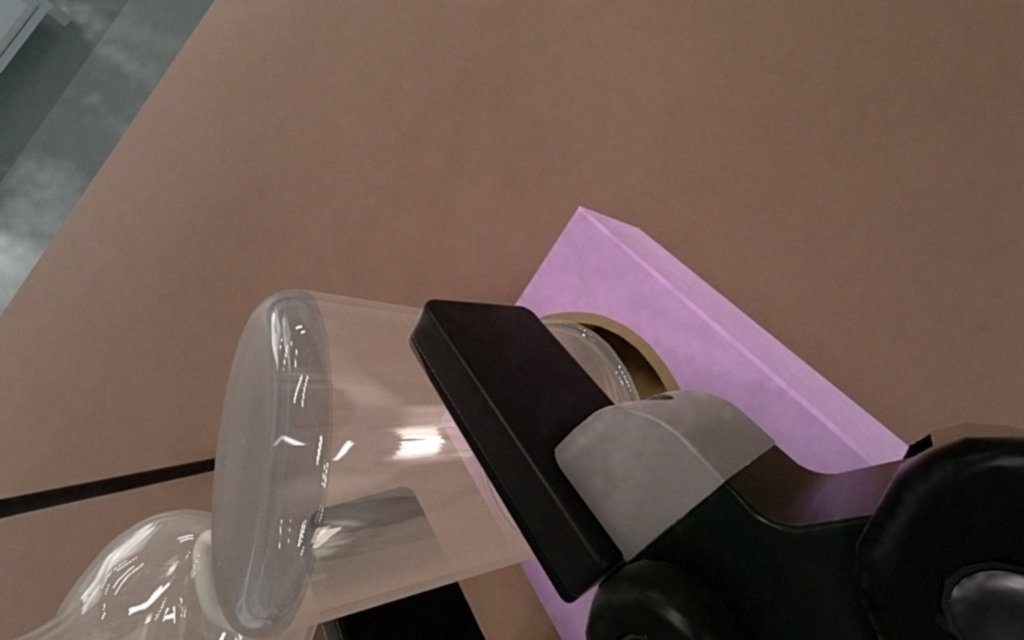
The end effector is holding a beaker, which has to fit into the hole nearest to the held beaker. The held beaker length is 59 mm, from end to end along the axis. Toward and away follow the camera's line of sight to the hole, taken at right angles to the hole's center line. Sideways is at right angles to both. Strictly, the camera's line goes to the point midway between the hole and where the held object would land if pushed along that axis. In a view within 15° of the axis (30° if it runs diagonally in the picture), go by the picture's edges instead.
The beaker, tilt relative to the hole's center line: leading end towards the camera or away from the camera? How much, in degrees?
Towards, 4°
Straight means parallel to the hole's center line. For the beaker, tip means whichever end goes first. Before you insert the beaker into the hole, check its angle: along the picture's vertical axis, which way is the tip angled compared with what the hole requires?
Down
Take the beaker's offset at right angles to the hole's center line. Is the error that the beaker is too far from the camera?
No
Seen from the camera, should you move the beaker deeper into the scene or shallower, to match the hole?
Deeper
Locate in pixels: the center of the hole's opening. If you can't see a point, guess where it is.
(575, 426)
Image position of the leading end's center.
(548, 430)
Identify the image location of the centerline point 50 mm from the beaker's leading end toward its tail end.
(307, 441)
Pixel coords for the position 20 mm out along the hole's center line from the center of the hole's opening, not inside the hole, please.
(518, 440)
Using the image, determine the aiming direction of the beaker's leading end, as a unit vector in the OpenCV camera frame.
[0.76, 0.13, 0.64]
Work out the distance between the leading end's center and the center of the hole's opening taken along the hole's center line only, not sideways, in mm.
11 mm
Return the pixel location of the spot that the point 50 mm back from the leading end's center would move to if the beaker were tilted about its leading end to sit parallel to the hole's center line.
(316, 486)
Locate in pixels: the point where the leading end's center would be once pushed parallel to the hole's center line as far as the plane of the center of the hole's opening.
(577, 423)
